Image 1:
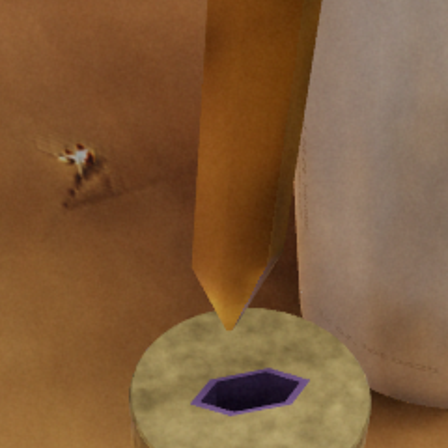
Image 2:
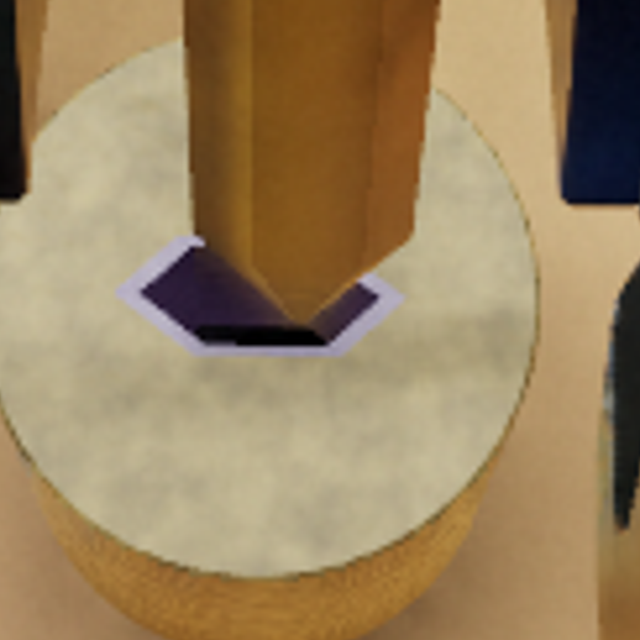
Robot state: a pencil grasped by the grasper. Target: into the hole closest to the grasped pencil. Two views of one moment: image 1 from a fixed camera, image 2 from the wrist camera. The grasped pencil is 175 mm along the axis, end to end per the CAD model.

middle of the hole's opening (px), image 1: (250, 391)
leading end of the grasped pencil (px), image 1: (229, 330)
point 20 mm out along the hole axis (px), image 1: (256, 291)
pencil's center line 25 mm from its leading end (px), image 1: (243, 207)
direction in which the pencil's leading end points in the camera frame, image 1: [-0.07, 0.53, 0.84]
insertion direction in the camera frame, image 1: [-0.04, 0.64, 0.77]
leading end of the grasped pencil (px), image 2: (299, 320)
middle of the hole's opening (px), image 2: (259, 296)
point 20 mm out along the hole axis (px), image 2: (259, 232)
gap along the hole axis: 10.1 mm
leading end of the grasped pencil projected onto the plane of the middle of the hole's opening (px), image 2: (298, 349)
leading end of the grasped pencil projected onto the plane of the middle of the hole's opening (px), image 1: (228, 378)
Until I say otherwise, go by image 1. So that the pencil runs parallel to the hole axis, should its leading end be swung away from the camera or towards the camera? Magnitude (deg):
8 deg towards
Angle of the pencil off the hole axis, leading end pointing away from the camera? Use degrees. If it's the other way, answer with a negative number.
8
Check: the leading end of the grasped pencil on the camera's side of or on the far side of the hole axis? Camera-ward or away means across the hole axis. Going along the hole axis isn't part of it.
far side
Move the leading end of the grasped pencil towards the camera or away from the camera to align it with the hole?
towards
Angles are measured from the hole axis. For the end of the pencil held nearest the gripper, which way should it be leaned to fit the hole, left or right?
left
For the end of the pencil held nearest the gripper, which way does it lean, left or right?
right
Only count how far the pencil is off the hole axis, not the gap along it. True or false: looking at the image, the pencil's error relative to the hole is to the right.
False
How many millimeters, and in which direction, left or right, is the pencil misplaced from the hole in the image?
3.4 mm, left
